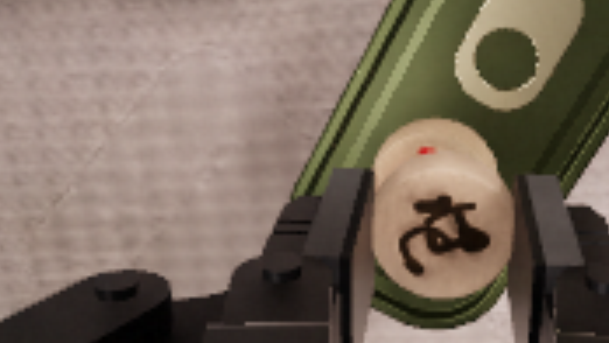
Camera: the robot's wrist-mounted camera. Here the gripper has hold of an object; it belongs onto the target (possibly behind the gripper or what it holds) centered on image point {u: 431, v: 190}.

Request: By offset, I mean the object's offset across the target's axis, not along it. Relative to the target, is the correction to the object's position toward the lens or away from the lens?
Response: Away from the lens
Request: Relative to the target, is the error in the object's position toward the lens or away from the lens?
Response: Toward the lens
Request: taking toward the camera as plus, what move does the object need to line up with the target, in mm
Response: -4.3 mm
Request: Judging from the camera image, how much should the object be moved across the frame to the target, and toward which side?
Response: 3.2 mm toward the left
